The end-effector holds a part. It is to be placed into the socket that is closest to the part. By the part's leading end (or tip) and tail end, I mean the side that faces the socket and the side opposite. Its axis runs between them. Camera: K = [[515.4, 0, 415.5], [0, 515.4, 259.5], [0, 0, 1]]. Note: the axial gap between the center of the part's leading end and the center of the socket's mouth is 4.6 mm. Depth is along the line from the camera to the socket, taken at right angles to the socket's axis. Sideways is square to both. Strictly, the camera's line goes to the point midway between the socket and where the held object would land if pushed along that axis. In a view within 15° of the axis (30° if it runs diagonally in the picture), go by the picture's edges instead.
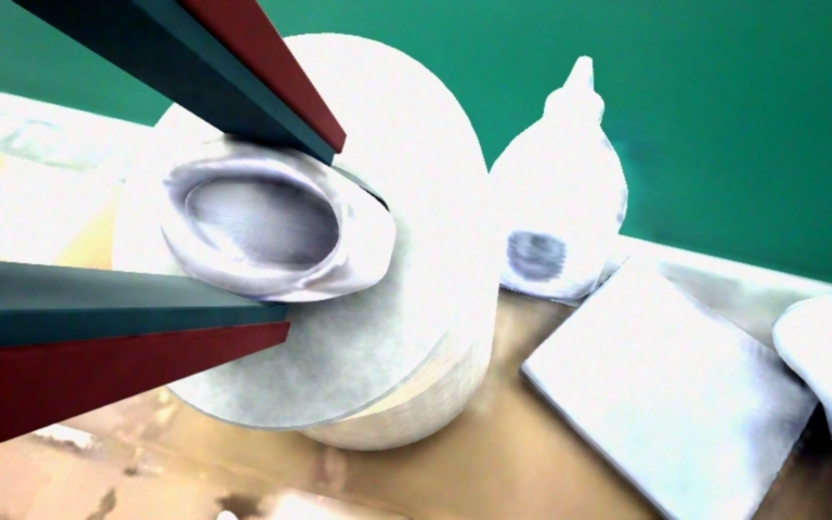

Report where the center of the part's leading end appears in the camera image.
(290, 230)

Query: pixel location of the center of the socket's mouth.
(282, 216)

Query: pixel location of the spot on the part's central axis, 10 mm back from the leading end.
(259, 220)

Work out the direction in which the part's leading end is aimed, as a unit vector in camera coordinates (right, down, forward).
[0.37, 0.14, 0.92]

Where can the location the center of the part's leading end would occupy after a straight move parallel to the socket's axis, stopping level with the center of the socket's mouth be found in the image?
(300, 236)

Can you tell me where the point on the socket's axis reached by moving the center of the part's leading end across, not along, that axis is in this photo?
(272, 209)

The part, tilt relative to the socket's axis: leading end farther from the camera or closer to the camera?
closer

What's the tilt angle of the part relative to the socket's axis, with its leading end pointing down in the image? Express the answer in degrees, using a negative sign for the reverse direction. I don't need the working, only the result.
-7

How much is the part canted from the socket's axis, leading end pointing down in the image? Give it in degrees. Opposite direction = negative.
-7

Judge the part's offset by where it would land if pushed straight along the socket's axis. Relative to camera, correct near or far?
Far

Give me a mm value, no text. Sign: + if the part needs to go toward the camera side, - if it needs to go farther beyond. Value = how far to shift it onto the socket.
-6.4
